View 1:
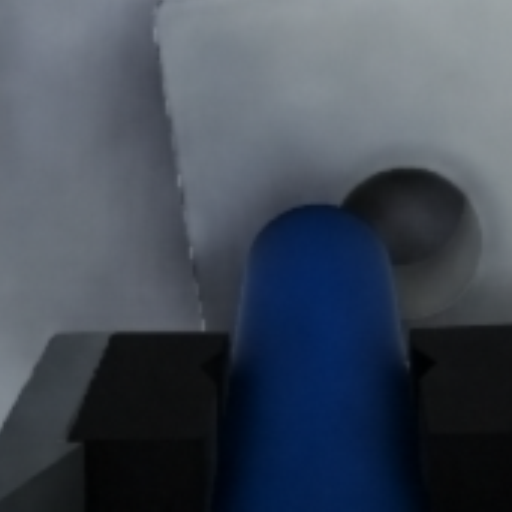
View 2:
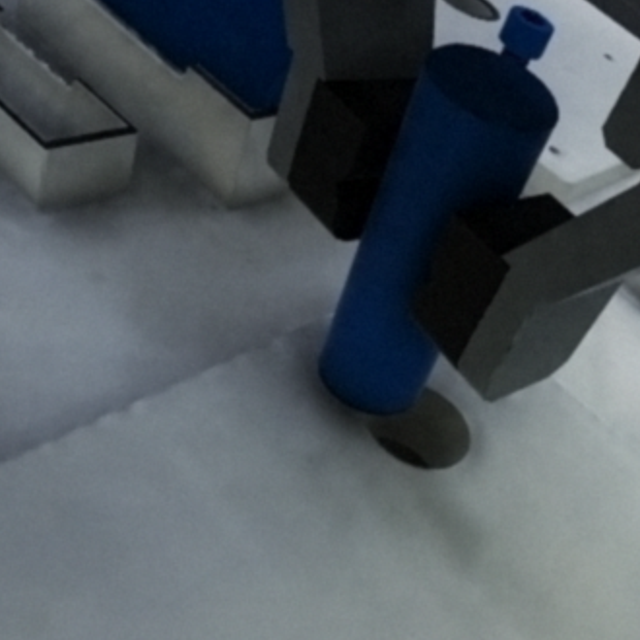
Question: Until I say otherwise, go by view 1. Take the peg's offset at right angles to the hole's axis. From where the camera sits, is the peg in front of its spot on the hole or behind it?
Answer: behind
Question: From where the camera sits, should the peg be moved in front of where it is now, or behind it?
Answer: in front
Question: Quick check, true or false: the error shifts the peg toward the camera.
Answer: False
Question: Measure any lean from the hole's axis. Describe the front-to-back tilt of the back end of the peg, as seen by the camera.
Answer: Leaning away from the camera
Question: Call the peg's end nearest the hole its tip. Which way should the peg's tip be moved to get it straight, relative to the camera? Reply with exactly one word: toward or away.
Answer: away
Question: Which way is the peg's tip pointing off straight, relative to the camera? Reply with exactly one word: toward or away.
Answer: toward
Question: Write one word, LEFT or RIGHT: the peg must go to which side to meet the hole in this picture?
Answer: RIGHT
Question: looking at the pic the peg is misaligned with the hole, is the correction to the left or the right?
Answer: to the right
